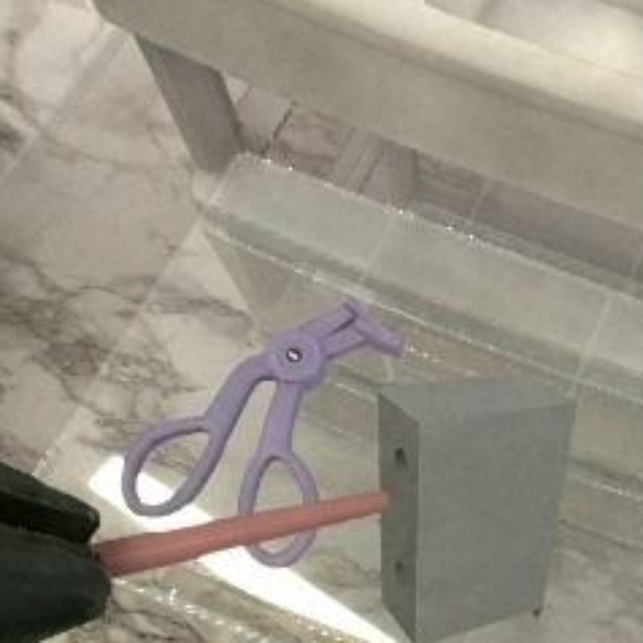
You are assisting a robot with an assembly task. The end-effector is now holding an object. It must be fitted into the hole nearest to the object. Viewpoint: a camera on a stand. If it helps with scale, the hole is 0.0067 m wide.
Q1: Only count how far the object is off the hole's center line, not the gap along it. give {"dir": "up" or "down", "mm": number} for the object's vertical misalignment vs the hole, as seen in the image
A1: {"dir": "down", "mm": 7.0}
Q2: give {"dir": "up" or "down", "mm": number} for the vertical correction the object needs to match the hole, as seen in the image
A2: {"dir": "up", "mm": 7.0}
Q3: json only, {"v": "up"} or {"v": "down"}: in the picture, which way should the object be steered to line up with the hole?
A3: {"v": "up"}
